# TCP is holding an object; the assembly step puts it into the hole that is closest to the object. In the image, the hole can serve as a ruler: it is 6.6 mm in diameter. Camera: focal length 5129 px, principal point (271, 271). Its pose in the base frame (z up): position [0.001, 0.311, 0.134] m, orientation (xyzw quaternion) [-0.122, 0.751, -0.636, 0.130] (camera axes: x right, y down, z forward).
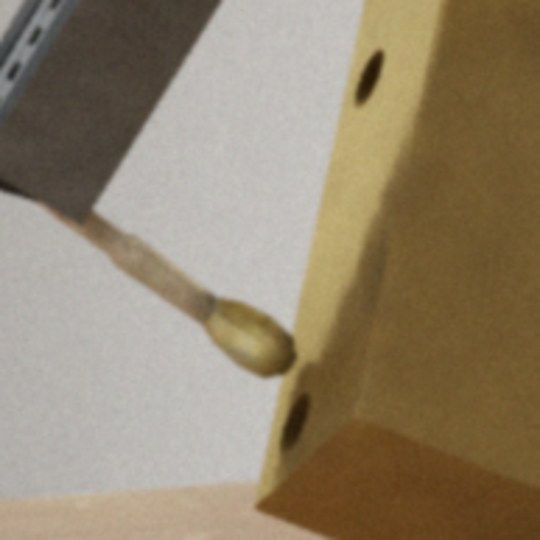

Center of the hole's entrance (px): (294, 423)
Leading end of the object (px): (289, 365)
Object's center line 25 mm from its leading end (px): (98, 229)
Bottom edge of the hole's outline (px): (282, 454)
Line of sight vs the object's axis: 69°
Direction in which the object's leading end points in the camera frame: [0.76, 0.55, 0.35]
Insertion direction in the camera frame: [0.89, 0.36, 0.27]
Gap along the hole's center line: 1.4 mm
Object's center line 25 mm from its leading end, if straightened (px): (65, 276)
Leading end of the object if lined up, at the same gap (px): (282, 418)
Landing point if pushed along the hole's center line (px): (301, 370)

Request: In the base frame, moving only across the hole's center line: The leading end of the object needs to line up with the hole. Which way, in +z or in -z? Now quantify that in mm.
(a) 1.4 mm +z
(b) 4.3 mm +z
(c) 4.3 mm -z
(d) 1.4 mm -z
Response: c

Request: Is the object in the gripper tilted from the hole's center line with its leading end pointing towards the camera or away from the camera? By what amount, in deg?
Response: Away, 6°

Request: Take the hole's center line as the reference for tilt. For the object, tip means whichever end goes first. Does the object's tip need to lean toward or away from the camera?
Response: It needs to lean toward the camera.

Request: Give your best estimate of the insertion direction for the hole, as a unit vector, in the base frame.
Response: [-0.75, -0.50, -0.43]

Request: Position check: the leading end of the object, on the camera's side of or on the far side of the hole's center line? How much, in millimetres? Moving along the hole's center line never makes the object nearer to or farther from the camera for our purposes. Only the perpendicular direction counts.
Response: Far side, 4.5 mm

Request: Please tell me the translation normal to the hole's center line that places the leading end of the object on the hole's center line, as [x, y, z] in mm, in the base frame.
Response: [-1.0, 5.2, -4.3]

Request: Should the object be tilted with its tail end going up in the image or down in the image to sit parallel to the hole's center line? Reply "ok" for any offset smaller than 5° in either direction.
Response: Down

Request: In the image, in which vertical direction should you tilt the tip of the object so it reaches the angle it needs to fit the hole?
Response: Up
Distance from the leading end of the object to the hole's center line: 6.9 mm
